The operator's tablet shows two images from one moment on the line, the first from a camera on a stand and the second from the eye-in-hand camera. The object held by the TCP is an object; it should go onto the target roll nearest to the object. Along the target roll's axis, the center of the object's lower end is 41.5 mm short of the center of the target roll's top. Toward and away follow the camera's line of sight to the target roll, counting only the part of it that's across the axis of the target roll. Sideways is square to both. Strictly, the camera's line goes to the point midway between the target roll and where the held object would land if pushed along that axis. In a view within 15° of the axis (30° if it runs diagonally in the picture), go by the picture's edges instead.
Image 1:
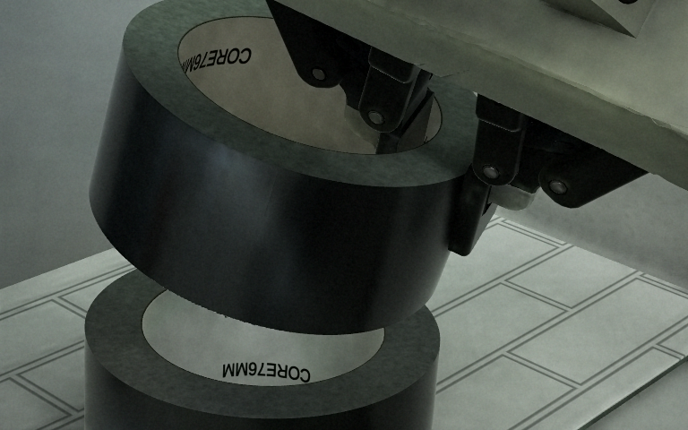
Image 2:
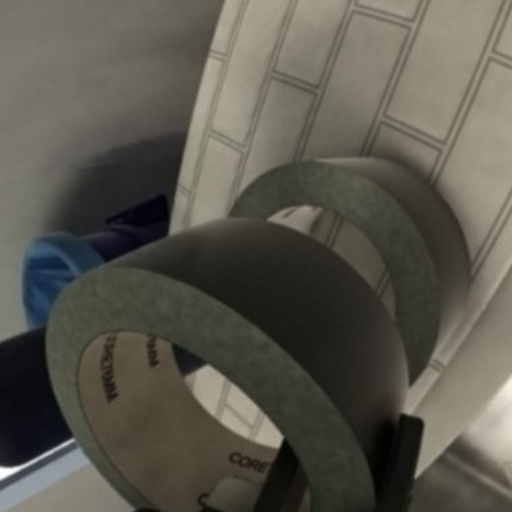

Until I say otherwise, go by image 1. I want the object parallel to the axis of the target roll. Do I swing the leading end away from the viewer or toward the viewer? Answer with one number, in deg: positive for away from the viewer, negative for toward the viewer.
-7
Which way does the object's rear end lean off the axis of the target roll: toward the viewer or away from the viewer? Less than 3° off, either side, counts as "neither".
Toward
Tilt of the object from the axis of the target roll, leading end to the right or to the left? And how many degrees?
Left, 12°
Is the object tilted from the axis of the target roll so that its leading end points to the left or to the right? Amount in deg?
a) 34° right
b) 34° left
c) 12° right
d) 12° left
d
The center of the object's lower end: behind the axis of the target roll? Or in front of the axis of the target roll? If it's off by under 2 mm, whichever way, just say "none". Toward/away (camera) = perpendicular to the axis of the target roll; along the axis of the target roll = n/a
In front
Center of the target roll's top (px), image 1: (263, 323)
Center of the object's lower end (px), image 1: (268, 224)
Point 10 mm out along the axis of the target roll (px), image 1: (265, 295)
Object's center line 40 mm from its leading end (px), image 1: (303, 109)
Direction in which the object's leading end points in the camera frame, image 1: [-0.28, 0.83, 0.49]
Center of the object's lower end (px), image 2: (257, 368)
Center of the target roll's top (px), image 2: (311, 296)
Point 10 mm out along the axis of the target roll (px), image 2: (297, 303)
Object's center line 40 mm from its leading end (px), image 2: (196, 437)
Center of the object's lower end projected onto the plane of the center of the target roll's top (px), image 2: (320, 326)
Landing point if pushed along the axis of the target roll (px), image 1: (262, 345)
